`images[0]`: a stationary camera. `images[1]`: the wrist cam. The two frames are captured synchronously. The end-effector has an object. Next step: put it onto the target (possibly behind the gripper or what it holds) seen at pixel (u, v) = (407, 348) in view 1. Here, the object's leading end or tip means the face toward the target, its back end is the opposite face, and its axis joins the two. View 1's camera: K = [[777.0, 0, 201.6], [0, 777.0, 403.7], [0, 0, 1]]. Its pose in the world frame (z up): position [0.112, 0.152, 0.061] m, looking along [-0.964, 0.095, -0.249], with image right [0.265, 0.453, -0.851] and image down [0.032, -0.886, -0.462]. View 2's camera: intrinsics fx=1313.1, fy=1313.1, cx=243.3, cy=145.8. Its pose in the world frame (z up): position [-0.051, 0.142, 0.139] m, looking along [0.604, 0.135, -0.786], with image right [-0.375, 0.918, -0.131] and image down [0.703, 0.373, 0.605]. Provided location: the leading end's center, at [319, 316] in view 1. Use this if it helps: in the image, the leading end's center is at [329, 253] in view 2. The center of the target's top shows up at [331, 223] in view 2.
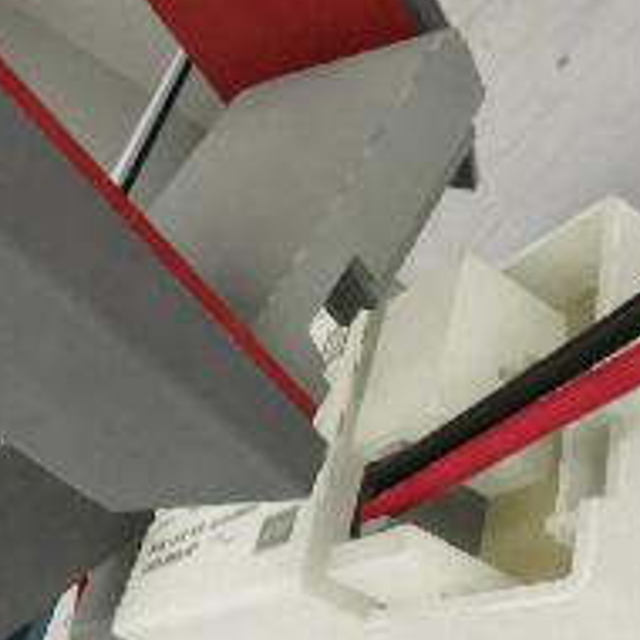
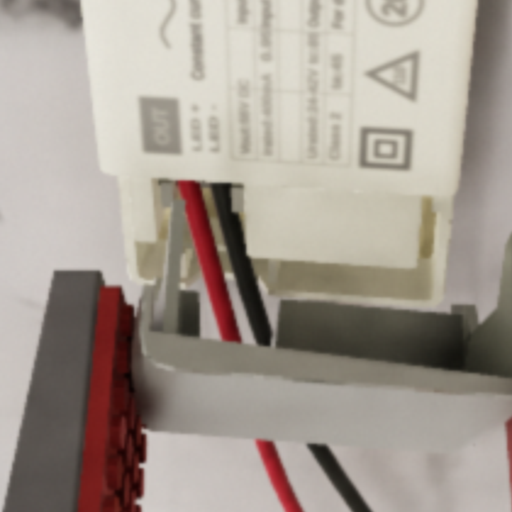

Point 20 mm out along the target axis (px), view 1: [242, 247]
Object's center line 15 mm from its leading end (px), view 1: [244, 206]
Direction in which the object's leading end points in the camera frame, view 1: [0.55, 0.61, 0.57]
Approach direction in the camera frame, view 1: [0.85, 0.46, 0.25]
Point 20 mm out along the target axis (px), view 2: [316, 352]
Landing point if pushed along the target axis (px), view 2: [335, 201]
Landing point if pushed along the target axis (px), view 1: [387, 357]
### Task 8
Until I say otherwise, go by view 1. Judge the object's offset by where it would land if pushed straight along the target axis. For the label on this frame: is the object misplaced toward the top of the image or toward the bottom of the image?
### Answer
Bottom
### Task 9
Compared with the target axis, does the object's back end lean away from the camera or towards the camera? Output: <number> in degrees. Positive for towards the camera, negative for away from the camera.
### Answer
+19
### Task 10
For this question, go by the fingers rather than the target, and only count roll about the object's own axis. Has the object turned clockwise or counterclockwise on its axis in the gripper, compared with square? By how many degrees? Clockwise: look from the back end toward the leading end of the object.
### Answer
Clockwise, 12 degrees
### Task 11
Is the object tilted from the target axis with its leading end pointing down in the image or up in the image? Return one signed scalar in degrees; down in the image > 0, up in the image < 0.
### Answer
+20
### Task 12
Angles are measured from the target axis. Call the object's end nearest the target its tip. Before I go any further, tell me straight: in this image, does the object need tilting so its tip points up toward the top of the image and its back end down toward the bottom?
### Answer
Yes
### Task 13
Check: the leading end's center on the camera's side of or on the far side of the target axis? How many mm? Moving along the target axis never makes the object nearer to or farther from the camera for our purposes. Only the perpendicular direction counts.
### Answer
Far side, 2.8 mm
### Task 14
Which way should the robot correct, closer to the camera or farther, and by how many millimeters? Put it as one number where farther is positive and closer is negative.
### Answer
-2.8 mm
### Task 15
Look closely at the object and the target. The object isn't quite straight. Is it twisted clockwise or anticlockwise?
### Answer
clockwise
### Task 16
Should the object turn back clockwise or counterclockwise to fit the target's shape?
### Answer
counterclockwise
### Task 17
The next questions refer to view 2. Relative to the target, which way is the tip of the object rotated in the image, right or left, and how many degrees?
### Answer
Left, 6 degrees
